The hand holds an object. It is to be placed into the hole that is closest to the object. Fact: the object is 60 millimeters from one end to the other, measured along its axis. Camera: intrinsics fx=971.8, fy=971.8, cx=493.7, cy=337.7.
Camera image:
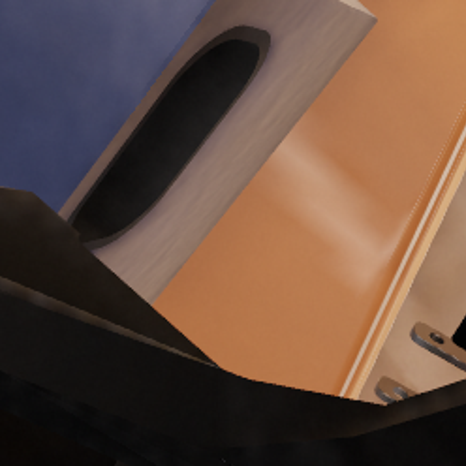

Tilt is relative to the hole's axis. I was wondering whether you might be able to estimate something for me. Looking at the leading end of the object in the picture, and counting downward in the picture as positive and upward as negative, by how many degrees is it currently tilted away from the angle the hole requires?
+12°
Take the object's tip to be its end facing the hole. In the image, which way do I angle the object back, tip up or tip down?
Tip up
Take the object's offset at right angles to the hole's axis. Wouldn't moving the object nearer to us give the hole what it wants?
No
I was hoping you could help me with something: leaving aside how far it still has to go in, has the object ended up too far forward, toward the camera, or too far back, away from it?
forward
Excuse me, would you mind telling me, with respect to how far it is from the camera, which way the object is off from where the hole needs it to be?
Too near the camera
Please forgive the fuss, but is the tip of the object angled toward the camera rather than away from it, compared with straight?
Yes
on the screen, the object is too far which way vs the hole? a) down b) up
a
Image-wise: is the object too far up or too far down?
Too far down
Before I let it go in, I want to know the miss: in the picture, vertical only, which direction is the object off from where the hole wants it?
Down
